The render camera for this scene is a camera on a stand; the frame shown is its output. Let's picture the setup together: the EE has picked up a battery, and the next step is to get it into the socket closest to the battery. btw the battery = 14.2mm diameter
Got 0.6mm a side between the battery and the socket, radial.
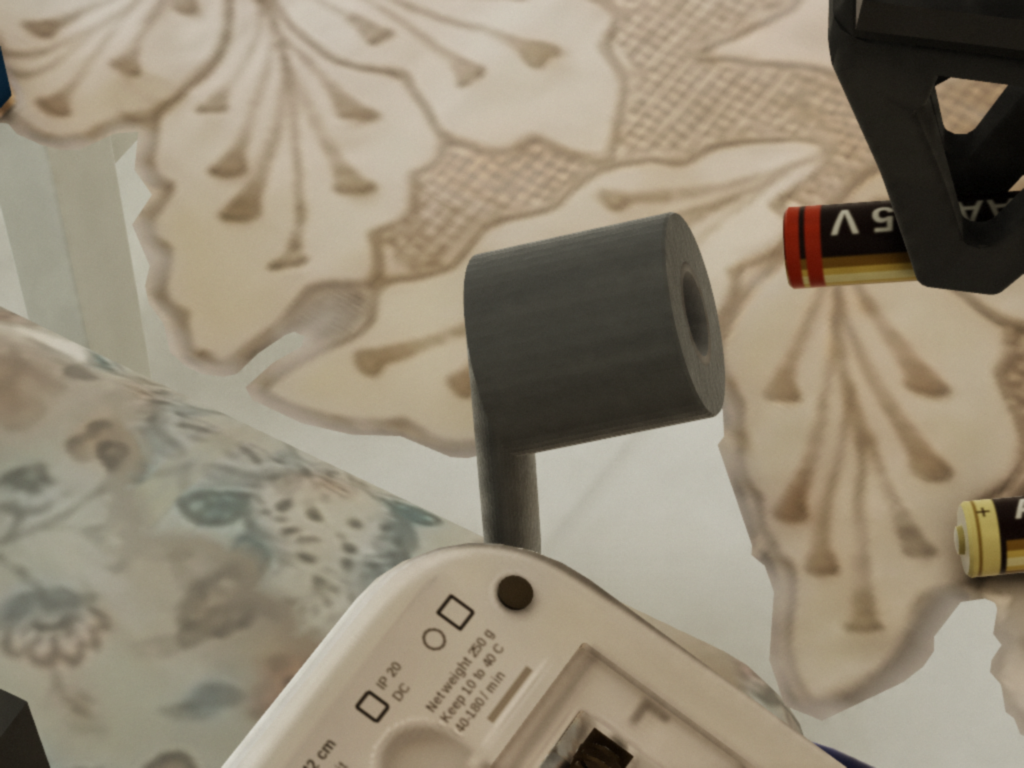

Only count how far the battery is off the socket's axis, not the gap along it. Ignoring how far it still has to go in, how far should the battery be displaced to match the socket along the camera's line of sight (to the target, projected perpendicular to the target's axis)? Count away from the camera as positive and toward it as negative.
+6.5 mm
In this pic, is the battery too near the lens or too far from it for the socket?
Too near
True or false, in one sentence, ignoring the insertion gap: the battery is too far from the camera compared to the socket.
False, it is not too far from the camera.
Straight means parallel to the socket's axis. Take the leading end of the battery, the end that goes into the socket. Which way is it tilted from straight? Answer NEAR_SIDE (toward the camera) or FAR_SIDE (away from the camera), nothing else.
NEAR_SIDE
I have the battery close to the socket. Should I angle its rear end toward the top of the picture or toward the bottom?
Top
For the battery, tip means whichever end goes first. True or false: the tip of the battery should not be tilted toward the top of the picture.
True
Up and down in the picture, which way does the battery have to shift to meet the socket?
Down
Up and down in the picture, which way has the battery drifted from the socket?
Up
